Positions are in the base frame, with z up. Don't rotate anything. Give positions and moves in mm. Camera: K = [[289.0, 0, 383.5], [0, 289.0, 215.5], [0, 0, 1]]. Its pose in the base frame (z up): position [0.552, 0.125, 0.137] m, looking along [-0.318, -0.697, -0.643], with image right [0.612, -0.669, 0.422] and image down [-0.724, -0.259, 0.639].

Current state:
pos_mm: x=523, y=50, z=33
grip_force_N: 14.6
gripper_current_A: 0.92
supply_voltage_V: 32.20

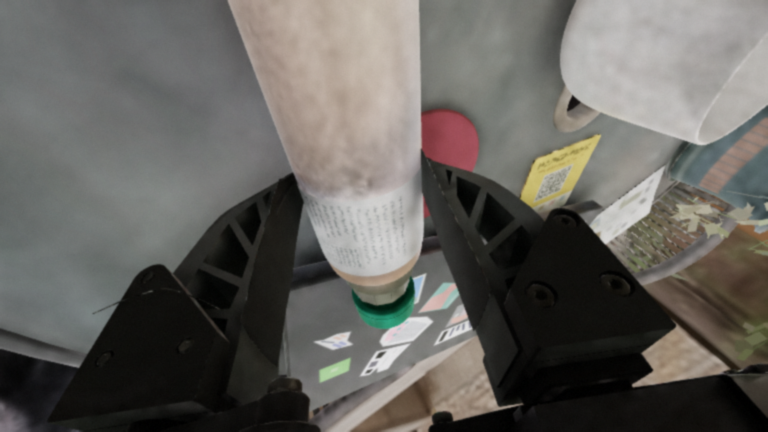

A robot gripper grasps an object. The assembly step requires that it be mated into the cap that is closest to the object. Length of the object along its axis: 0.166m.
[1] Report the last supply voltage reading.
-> 32.20 V

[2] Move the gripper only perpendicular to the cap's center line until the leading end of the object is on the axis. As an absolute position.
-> x=524, y=49, z=30

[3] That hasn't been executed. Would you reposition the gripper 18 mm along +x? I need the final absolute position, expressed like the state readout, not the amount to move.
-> x=541, y=50, z=33
